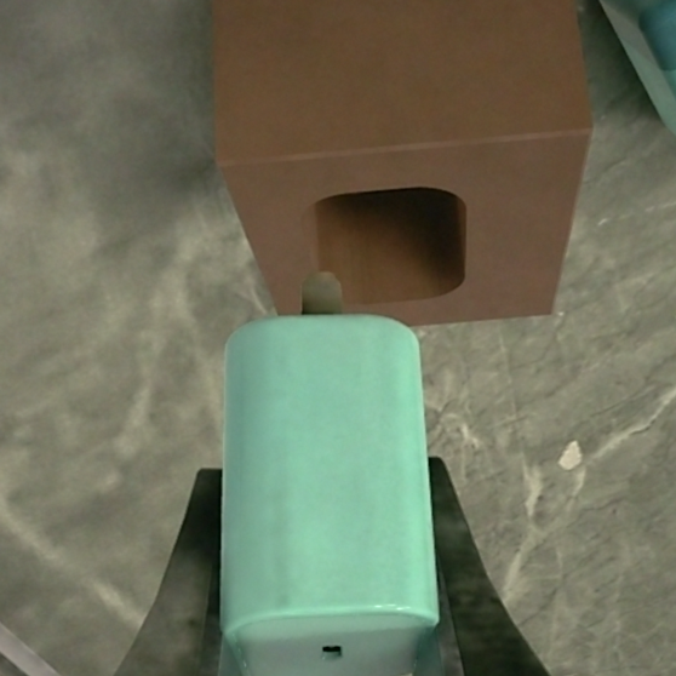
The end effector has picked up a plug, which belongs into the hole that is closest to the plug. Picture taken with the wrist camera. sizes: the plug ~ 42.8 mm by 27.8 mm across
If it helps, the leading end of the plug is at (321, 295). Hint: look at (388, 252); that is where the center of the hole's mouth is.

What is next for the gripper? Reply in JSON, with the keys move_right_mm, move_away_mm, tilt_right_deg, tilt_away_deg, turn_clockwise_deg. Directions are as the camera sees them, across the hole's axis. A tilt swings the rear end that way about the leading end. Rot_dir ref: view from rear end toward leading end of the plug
{"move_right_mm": 12.0, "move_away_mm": 19.2, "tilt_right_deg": 1, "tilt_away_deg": 7, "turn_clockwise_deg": -6}

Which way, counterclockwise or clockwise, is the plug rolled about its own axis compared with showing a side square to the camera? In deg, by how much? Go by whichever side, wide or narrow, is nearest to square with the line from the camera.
0 degrees
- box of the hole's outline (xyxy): [300, 187, 466, 304]
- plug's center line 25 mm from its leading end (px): (325, 436)
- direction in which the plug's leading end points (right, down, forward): [-0.06, -0.91, 0.42]
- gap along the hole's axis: 0.0172 m
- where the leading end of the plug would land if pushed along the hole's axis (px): (316, 202)
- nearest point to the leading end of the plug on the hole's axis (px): (394, 337)
